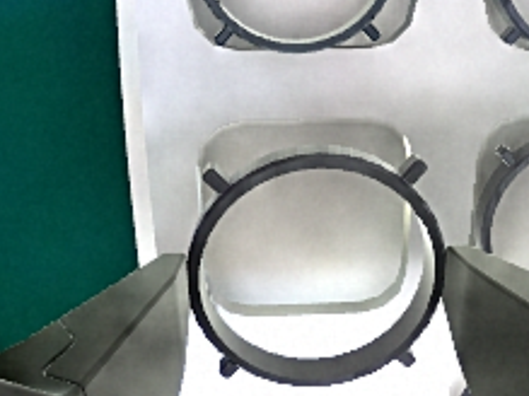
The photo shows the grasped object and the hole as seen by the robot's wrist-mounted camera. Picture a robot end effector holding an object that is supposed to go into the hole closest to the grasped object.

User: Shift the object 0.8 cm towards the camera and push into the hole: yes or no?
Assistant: No. That move goes the wrong way. Shift the object 0.8 cm away from the camera. Then guide it straight in.
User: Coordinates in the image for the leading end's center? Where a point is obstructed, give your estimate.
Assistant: (315, 264)
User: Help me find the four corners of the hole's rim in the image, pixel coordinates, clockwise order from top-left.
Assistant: (193, 121), (415, 116), (404, 310), (206, 318)
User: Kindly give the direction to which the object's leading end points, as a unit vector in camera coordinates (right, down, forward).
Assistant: [-0.05, -0.31, 0.95]
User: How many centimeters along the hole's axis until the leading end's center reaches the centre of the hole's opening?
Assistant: 3.9 cm
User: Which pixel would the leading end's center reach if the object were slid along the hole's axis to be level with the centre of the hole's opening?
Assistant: (300, 194)
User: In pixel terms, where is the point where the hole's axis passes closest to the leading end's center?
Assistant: (321, 300)
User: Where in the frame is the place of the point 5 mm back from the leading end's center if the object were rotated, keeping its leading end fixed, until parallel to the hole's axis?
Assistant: (317, 276)
